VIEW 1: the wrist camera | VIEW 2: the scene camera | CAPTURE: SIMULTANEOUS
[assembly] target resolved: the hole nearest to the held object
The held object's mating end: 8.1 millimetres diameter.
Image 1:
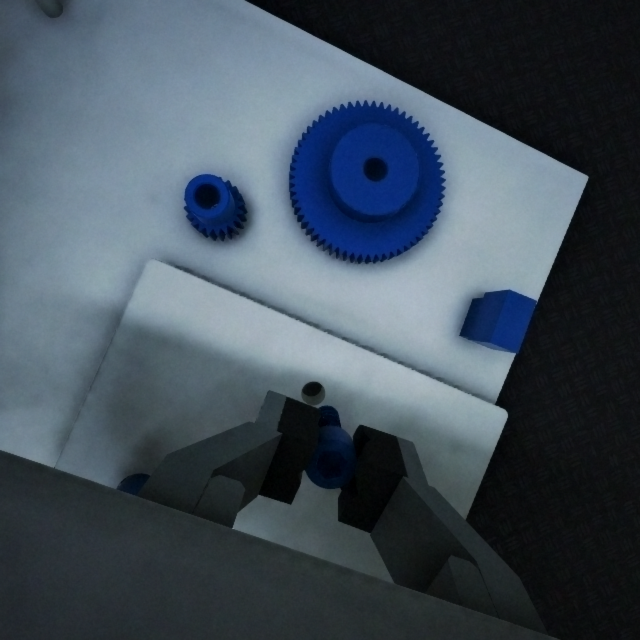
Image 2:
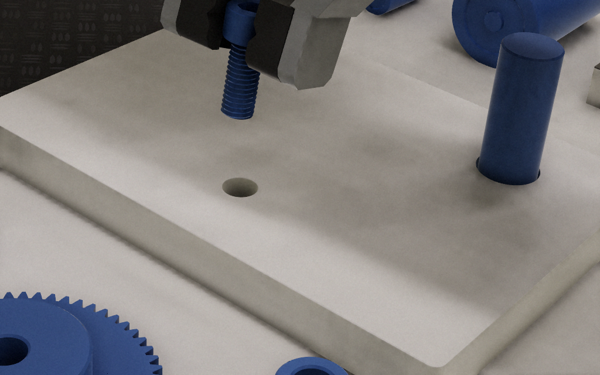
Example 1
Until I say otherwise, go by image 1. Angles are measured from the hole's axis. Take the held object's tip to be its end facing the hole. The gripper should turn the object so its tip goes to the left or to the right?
So the tip goes to the left.
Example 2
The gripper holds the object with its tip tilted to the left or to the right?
The tip is tilted to the right.
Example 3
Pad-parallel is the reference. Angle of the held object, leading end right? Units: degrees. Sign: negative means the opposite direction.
-1
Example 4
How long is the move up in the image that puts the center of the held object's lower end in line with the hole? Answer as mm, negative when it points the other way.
3.1
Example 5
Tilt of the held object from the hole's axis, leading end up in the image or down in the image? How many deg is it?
6° up
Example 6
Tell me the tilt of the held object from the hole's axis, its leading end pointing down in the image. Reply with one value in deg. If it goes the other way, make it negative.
-6
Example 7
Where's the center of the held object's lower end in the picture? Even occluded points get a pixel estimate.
(326, 416)
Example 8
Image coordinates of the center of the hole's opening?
(313, 393)
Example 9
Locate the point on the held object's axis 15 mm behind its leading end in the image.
(328, 439)
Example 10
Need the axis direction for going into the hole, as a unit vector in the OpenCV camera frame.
[-0.09, -0.01, 1.00]
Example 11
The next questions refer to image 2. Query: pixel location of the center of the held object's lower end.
(236, 112)
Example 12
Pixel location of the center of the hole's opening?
(240, 186)
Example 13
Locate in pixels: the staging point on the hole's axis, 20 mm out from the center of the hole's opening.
(244, 118)
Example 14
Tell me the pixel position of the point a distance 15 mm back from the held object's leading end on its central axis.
(245, 56)
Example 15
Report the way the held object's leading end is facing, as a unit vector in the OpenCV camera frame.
[-0.17, 0.87, 0.47]
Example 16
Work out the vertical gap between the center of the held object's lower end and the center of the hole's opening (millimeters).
19.2
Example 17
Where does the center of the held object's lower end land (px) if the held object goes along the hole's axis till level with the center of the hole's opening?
(233, 178)
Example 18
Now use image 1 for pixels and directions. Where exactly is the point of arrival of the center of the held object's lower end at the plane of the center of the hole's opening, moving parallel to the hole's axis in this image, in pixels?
(320, 401)
